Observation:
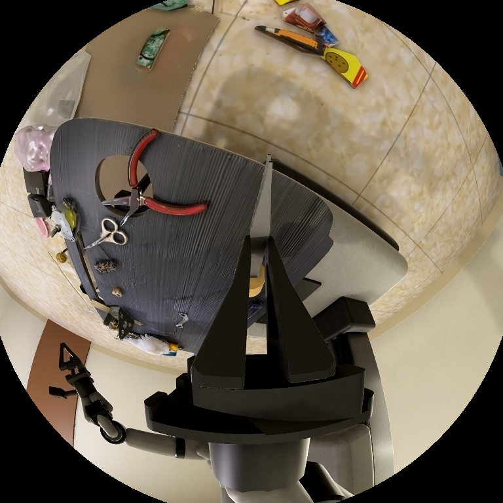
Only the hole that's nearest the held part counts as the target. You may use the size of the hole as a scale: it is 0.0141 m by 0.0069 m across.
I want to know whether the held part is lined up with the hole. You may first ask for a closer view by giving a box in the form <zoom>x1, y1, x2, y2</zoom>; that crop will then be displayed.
<zoom>210, 220, 310, 320</zoom>
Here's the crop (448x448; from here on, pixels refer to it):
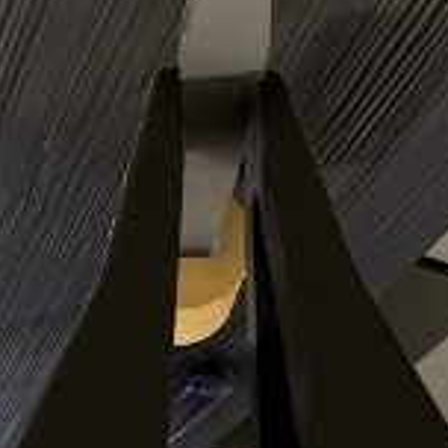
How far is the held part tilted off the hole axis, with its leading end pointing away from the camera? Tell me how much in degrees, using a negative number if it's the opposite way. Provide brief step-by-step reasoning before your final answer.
Leading end at [194, 241]
50 mm back along its center line: [212, 119]
If it were straight, that would be at [206, 144]
The difference has a component of 24.9 px farther from the camera
At about 6.52 px/mm, that's 24.9 / 6.52 = 3.8 mm
Its back end leans asin(3.8 / 50) = 4° that way, so its leading end points closer to the camera
Answer: -4
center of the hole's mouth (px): [180, 241]
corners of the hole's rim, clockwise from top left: [144, 224], [216, 224], [217, 257], [144, 257]
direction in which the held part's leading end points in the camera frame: [-0.04, 0.46, 0.89]
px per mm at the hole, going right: 5.1
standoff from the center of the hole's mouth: 0.5 mm
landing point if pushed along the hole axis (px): [194, 242]
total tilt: 4°
